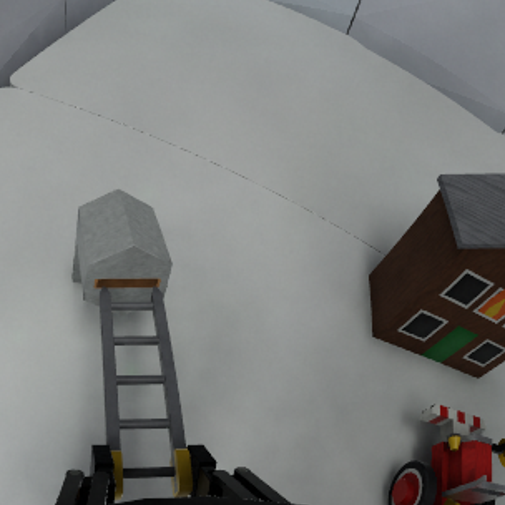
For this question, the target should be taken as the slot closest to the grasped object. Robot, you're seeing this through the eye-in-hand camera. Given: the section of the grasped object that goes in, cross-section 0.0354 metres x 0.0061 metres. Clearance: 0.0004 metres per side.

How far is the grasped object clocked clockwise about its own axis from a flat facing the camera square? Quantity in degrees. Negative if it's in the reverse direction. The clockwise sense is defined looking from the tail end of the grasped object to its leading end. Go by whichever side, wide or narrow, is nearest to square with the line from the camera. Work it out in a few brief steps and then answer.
Across its leading end, its midline runs from [101, 287] to [157, 287]
Square to the camera, that would run from [101, 291] to [157, 284]
So it's rolled about 10° clockwise
=> 10
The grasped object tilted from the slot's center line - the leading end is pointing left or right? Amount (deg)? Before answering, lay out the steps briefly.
Leading end at [129, 287]
50 mm back along its center line: [138, 359]
If it were straight, that would be at [144, 358]
The difference has a component of 6.3 px left
At about 1.99 px/mm, that's 6.3 / 1.99 = 3.2 mm
Its tail end leans asin(3.2 / 50) = 4° that way, so its leading end points right
=> Right, 4°
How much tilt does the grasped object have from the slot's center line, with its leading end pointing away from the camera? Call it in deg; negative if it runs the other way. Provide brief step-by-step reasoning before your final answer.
If it were straight, the grasped object would be seen about 46° from end-on
It's seen about 46° from end-on
Its tail end leans 46 - 46 = 0°
=> 0
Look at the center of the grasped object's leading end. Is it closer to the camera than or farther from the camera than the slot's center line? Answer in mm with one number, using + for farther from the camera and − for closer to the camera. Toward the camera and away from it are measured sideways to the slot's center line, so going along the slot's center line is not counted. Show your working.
Leading end at [129, 287], slot at [127, 283]
Gap along the axis ≈ 7.3 mm
Pushed straight in, it lands at [127, 278]
Its miss has a component of 4.3 px closer to the camera
Scale that way ≈ 1.22 px/mm
Offset = 4.3 / 1.22 = 3.5 mm
=> -3.5
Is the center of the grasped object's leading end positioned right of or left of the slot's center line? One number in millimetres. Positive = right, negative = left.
0.6
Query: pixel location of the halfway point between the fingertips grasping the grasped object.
[147, 465]
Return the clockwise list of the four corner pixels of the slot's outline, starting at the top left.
[97, 279], [158, 278], [156, 287], [96, 287]
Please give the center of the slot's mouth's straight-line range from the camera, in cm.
27.1 cm
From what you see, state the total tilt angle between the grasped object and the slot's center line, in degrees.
4°
